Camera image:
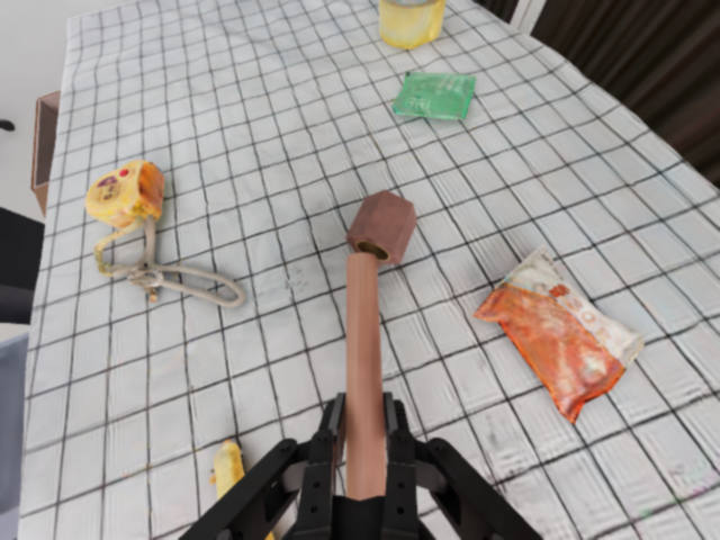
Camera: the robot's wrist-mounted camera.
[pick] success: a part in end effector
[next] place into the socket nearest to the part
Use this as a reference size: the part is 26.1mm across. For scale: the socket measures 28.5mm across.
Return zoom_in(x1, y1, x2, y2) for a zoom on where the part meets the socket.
zoom_in(250, 220, 420, 390)
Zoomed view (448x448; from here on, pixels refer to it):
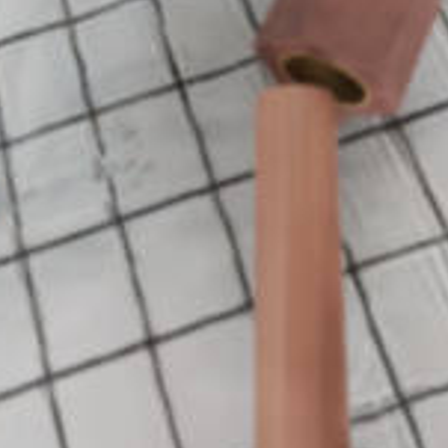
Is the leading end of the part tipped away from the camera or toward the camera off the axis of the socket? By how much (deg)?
away, 4.2°
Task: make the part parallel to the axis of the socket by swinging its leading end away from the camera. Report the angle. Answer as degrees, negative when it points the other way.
-4.2
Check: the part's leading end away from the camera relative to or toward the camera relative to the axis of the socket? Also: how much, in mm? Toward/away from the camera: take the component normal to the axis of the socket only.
Unclear from this view: probably between 4.0 mm toward and 7.0 mm away. I'd look again from closer, or from another side.
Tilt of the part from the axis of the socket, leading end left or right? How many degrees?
left, 24.3°
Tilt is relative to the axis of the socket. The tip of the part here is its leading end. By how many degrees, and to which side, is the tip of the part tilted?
24.3° to the left
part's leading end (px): [294, 98]
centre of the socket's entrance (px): [324, 81]
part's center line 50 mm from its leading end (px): [298, 254]
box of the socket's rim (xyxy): [283, 56, 365, 103]
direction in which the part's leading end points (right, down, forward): [-0.02, -0.95, 0.32]
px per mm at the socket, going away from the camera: 1.2
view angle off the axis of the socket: 67.9°
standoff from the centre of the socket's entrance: 8.2 mm
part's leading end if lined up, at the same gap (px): [314, 102]
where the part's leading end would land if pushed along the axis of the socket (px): [304, 76]
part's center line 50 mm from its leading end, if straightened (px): [228, 241]
